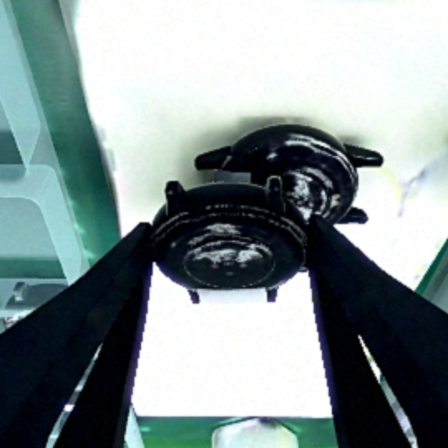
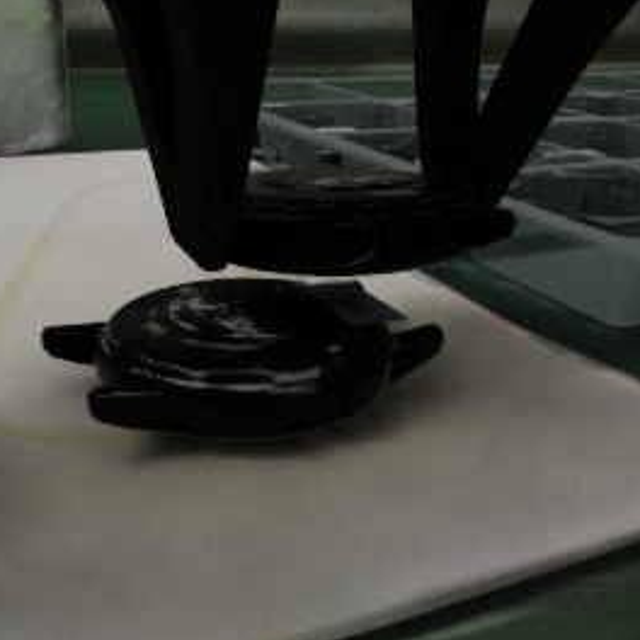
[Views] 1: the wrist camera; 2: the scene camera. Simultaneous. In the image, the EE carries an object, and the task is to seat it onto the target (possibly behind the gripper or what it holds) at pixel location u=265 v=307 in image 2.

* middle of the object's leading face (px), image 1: [229, 228]
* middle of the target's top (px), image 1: [278, 201]
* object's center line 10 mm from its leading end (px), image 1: [229, 259]
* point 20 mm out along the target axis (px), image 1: [287, 257]
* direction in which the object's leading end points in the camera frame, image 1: [0.01, -0.63, 0.77]
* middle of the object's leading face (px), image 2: [337, 249]
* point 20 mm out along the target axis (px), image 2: [265, 178]
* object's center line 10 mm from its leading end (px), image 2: [337, 188]
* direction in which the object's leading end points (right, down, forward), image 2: [0.00, 0.97, 0.23]
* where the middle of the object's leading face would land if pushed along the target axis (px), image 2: [336, 286]
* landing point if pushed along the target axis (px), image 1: [229, 212]

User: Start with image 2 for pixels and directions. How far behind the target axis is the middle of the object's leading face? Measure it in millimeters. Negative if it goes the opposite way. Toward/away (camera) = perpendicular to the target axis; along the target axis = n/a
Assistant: +11.0

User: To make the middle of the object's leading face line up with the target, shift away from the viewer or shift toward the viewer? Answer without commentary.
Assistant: toward

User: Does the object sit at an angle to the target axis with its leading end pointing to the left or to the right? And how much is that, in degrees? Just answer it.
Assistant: 1.5 degrees right

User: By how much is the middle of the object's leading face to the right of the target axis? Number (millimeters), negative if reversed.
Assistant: +11.1

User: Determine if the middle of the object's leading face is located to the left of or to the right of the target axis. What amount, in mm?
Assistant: 11.1 mm right

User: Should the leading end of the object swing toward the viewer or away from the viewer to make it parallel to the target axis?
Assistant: away

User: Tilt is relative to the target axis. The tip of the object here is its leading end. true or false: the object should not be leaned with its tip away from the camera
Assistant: false

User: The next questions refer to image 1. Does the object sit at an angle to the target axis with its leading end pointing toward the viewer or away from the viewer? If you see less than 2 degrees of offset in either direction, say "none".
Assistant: toward
